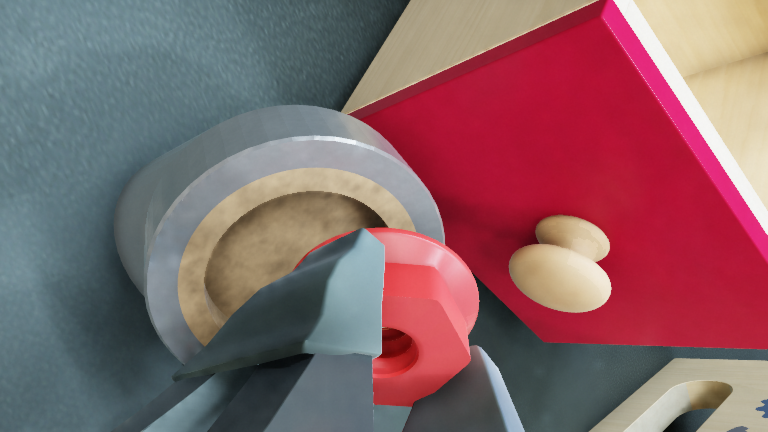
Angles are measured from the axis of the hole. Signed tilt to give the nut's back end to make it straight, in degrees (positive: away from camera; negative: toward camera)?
-2°
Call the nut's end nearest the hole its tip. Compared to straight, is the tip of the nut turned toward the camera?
Yes
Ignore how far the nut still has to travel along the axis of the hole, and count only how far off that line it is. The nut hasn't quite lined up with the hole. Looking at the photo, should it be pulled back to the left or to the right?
It should be pulled back to the left.
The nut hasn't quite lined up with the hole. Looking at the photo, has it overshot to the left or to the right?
It has overshot to the right.
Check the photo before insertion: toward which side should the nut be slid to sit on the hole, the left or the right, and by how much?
The left, 11.8 mm
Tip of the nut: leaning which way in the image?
Right
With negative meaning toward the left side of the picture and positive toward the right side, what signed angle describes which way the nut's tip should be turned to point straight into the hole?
-19°
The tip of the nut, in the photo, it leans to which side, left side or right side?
right
